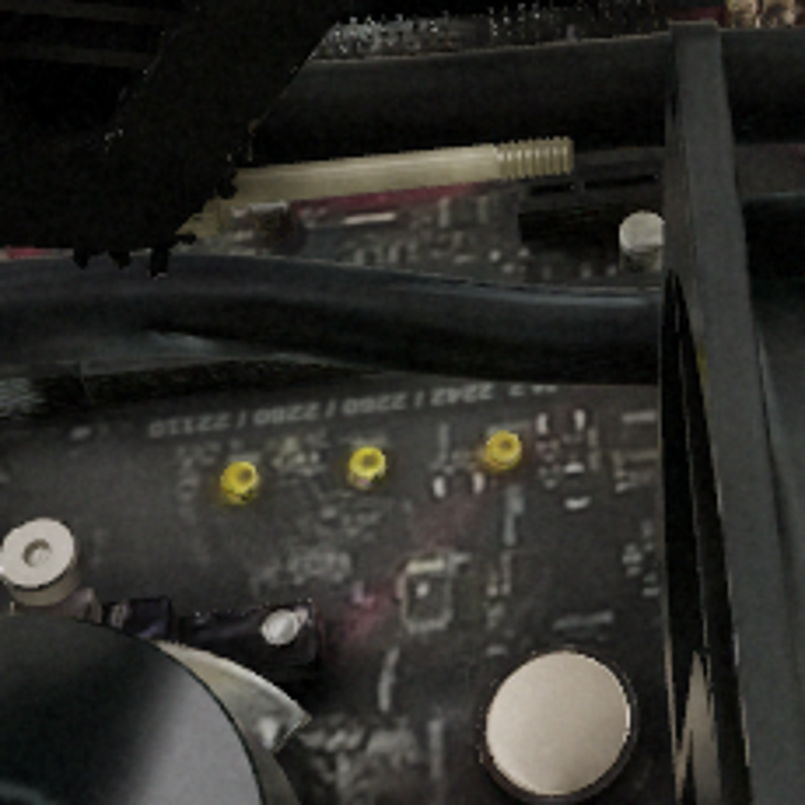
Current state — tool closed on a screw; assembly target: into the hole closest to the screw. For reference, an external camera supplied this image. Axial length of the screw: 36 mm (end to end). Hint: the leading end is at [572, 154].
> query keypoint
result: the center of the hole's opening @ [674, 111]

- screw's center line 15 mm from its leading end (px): [401, 171]
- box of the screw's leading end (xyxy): [571, 135, 574, 173]
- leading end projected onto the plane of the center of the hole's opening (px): [672, 144]
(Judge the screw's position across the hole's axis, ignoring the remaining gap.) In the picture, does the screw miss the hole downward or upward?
It misses downward in the picture.
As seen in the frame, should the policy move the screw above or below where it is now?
Above
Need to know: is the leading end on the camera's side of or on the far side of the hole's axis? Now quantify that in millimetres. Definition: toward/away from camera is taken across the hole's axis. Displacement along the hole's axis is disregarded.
Can't tell exactly from this view: probably between 11.0 mm to the camera's side and 13.0 mm to the far side. I'd look again from closer, or from another side.
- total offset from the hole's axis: 8.6 mm
